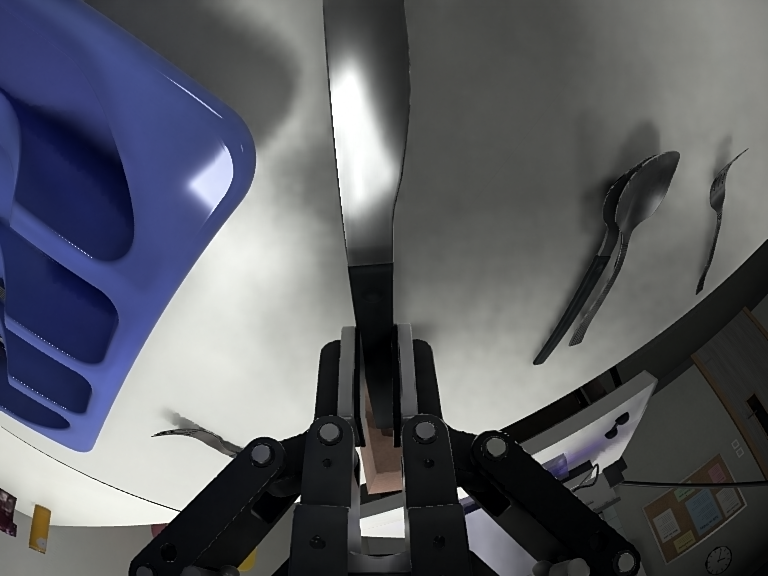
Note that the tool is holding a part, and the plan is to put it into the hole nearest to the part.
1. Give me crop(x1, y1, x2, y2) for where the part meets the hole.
crop(330, 370, 430, 470)
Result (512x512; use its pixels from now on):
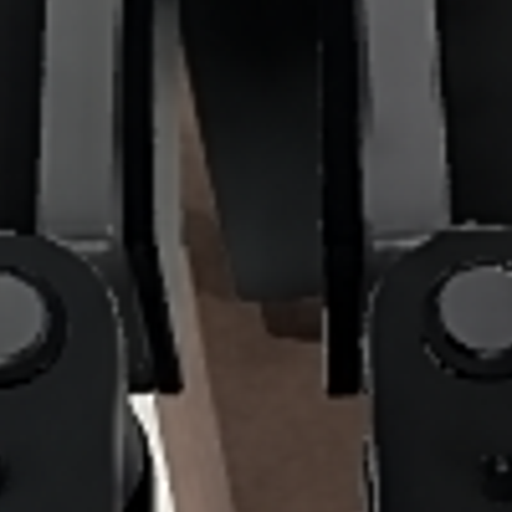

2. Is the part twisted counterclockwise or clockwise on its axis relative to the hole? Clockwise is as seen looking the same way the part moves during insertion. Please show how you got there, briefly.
Across its leading end, its midline runs from [236, 294] to [326, 286]
Matched to the hole, that would run from [237, 298] to [325, 282]
So it's rolled about 6° clockwise
So: clockwise

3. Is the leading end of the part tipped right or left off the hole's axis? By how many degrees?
9 degrees right

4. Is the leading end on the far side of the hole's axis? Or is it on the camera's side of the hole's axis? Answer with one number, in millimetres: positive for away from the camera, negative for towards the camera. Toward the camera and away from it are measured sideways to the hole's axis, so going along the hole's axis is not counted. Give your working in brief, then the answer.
Leading end at [281, 290], hole at [338, 300]
Gap along the axis ≈ 3.1 mm
Pushed straight in, it lands at [277, 303]
Its miss has a component of 22.6 px towards the camera
Scale that way ≈ 7.97 px/mm
Offset = 22.6 / 7.97 = 2.8 mm
So: -2.8

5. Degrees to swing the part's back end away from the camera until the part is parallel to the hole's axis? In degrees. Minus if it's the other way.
7

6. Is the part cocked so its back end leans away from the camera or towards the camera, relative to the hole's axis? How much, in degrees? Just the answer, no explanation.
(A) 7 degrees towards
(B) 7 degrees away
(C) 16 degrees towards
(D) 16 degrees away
A

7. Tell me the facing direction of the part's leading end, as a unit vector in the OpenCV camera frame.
[0.04, 0.73, 0.68]

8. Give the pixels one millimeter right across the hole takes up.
9.3

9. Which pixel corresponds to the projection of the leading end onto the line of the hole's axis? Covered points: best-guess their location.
[343, 287]
